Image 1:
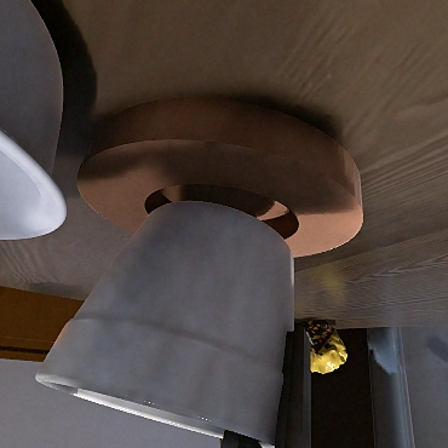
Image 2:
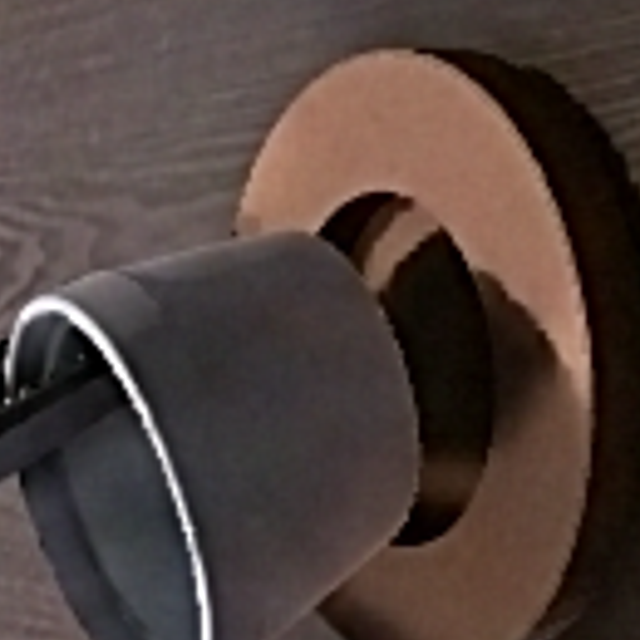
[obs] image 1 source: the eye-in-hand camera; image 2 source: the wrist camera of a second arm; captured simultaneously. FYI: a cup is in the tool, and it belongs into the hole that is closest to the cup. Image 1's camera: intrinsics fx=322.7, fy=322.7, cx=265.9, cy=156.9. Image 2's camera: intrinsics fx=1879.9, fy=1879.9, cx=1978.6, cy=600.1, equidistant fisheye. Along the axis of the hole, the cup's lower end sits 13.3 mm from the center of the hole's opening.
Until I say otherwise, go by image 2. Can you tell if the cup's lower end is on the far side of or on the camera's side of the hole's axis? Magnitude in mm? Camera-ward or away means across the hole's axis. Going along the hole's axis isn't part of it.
4.4 mm to the far side

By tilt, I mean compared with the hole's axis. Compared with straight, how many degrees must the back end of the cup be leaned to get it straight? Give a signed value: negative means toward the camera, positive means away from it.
-7°

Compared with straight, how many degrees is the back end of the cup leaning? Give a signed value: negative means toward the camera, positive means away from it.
+7°

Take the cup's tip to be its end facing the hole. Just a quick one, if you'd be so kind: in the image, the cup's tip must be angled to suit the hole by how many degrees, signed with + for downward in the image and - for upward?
+11°

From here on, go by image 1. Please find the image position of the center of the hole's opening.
(222, 220)

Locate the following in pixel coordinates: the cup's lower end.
(220, 243)

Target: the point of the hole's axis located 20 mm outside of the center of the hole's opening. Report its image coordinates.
(215, 260)

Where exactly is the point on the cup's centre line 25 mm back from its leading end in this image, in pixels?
(202, 296)

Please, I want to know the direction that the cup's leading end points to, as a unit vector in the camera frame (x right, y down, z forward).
[0.20, -0.71, 0.68]

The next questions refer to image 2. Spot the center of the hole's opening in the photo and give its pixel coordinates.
(385, 370)

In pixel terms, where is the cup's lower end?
(331, 386)

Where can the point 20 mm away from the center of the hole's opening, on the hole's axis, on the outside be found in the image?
(320, 385)

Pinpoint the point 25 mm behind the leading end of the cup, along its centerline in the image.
(246, 430)

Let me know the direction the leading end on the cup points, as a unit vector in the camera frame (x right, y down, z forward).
[0.14, -0.43, 0.89]

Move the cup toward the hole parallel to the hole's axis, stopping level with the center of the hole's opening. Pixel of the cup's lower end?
(374, 376)

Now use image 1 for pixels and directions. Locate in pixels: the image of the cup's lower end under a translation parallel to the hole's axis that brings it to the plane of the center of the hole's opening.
(224, 217)

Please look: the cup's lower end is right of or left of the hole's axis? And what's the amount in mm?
0.7 mm right

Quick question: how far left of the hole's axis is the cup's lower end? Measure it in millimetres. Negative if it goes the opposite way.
-0.7
